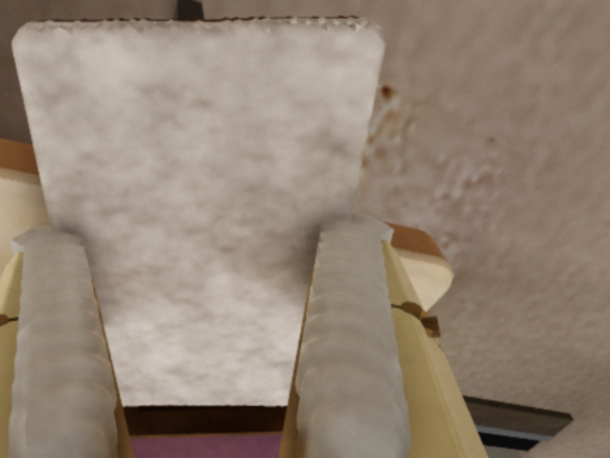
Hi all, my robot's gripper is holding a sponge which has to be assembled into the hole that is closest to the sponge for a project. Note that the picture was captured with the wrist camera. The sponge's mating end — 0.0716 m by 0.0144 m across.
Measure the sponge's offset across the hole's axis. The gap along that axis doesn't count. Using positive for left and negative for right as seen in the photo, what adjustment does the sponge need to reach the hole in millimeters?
+5.9 mm

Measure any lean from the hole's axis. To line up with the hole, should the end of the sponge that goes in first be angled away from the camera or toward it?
away

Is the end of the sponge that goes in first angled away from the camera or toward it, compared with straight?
toward

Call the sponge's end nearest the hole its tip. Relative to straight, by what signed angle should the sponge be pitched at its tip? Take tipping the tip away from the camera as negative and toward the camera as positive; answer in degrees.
-12°

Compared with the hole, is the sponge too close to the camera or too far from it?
Too far

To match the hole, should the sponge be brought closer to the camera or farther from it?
Closer
